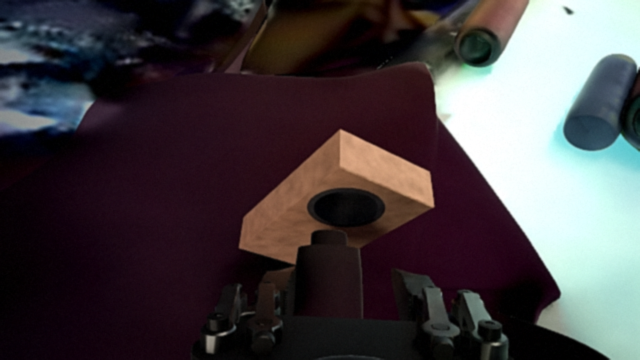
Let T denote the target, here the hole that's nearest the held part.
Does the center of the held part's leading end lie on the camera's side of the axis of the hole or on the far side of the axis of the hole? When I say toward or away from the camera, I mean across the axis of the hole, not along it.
Far side
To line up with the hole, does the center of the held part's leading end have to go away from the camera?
No
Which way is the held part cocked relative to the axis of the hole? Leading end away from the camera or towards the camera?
Towards
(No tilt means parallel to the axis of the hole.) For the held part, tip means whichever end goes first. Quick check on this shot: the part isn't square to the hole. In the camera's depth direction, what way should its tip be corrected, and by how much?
Away from the camera, 17°
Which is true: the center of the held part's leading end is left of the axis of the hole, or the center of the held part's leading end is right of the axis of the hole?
Left
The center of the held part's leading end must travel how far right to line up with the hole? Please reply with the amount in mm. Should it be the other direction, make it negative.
8.6
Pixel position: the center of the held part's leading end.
(329, 232)
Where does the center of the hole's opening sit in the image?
(345, 209)
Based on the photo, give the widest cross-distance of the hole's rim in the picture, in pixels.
65 px
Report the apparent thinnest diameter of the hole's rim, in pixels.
33 px
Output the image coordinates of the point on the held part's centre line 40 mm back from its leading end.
(327, 311)
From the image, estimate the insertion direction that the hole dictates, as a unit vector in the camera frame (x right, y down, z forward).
[0.04, -0.83, 0.56]
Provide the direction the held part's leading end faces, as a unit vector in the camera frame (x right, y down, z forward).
[0.03, -0.96, 0.29]
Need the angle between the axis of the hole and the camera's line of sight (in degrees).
60°
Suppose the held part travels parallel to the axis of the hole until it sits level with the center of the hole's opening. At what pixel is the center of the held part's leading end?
(329, 214)
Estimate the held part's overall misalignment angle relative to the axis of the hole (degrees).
17°
